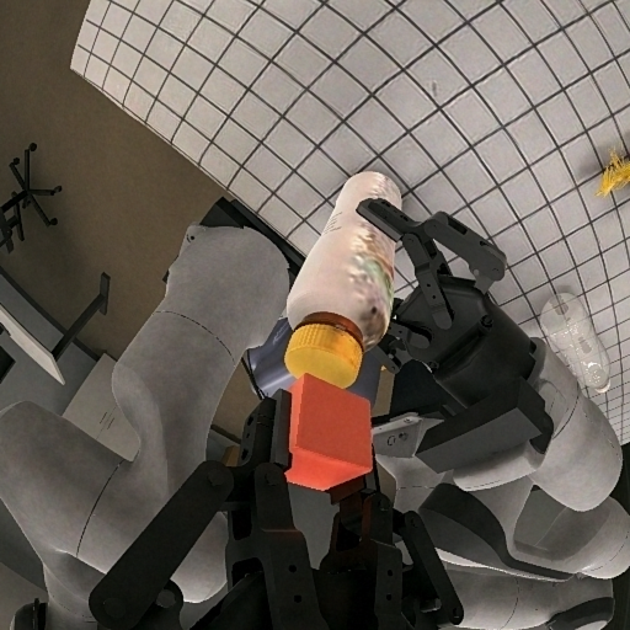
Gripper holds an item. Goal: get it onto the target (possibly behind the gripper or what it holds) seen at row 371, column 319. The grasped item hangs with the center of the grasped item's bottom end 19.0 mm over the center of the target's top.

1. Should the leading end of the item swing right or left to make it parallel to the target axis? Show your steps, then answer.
Leading end at [317, 404]
30 mm back along its center line: [312, 462]
If it were straight, that would be at [298, 462]
The difference has a component of 12.8 px right
At about 2.39 px/mm, that's 12.8 / 2.39 = 5.4 mm
Its rear end leans asin(5.4 / 30) = 10° that way, so its leading end points left
Answer: Right
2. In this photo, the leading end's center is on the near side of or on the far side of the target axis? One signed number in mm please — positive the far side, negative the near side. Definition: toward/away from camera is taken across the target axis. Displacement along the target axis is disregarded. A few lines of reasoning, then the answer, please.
Leading end at [317, 404], target at [319, 371]
Gap along the axis ≈ 19.0 mm
Pushed straight on, it lands at [327, 371]
Its miss has a component of 2.1 px to the near side
Scale that way ≈ 1.05 px/mm
Offset = 2.1 / 1.05 = 2.0 mm
Answer: -2.0
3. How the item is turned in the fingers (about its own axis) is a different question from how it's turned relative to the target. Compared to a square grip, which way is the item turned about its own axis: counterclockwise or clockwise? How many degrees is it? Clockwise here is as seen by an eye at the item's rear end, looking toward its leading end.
Counterclockwise, 1 deg
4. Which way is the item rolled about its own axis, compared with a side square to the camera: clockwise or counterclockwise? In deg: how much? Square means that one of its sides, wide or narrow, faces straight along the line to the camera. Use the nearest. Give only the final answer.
Clockwise, 31 deg
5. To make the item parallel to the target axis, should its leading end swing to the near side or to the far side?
Near side
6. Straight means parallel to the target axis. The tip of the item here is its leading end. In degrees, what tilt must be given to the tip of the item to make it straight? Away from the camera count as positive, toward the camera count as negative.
-8°
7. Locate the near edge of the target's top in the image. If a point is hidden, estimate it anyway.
[325, 350]
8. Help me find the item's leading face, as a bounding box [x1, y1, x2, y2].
[267, 370, 371, 429]
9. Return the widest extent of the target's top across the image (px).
74 px
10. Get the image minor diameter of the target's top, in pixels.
39 px
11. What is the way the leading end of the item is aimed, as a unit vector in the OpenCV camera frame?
[0.07, -0.64, 0.77]
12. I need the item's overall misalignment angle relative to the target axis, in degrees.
13 deg
